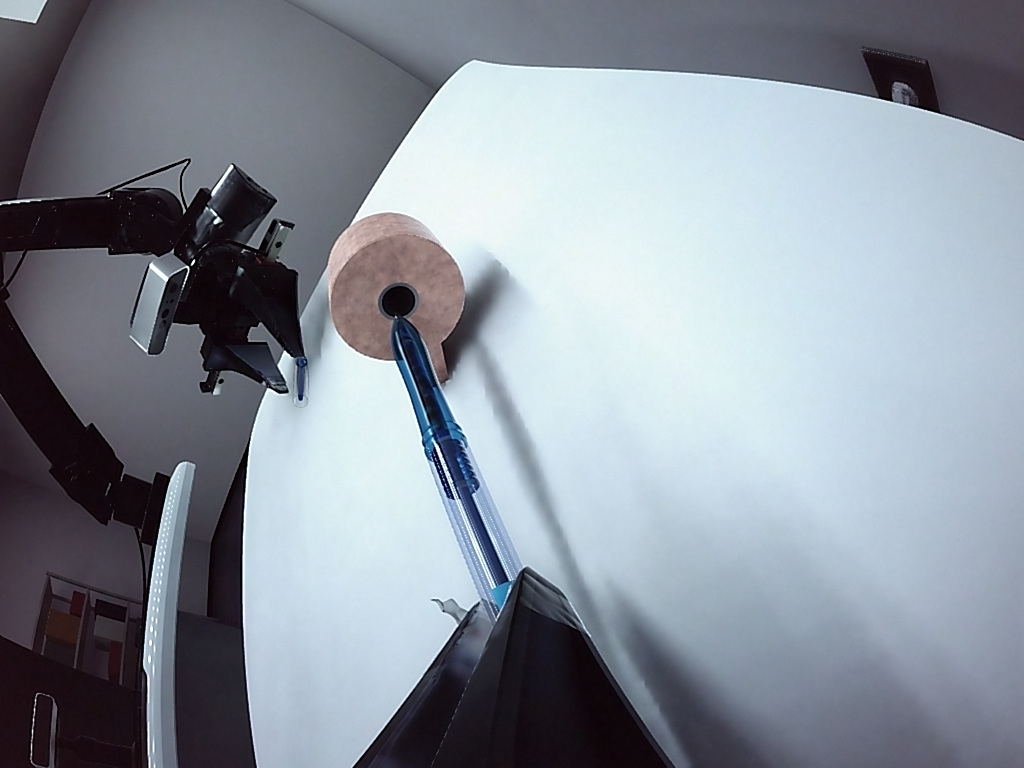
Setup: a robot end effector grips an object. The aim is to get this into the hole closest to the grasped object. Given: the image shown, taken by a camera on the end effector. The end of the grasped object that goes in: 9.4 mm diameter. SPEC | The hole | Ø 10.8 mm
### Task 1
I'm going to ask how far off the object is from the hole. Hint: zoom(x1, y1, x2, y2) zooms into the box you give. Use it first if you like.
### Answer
zoom(340, 250, 460, 370)
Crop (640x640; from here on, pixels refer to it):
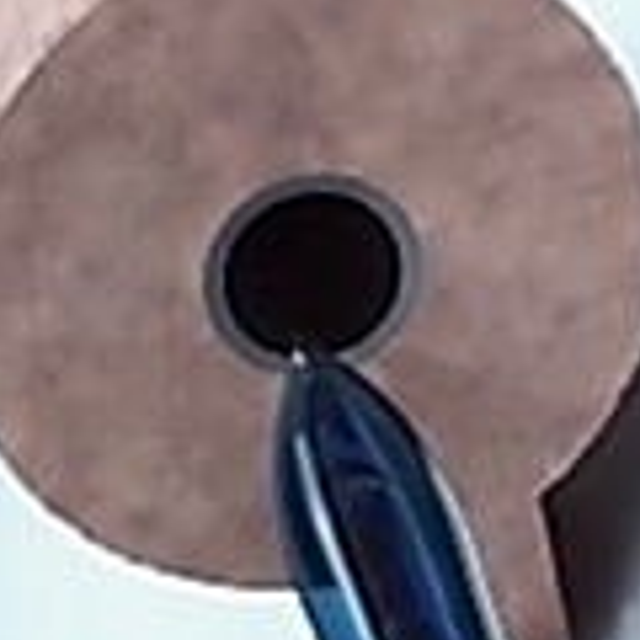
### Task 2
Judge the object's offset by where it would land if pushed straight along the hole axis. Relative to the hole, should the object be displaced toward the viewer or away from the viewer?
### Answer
Toward the viewer
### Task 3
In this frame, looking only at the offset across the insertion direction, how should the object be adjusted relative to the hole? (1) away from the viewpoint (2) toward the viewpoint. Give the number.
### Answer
2
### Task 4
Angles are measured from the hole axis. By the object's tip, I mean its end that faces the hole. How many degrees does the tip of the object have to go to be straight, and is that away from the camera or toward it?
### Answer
10.5°, away from the camera
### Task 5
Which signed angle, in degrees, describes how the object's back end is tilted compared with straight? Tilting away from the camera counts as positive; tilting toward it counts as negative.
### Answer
+10.5°
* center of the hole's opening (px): [313, 277]
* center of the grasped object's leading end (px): [298, 330]
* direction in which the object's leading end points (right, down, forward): [-0.38, -0.67, 0.63]
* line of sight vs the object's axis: 36.7 degrees
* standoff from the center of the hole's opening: 2 mm
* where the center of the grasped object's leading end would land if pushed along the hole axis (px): [293, 316]
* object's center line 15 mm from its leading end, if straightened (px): [340, 445]
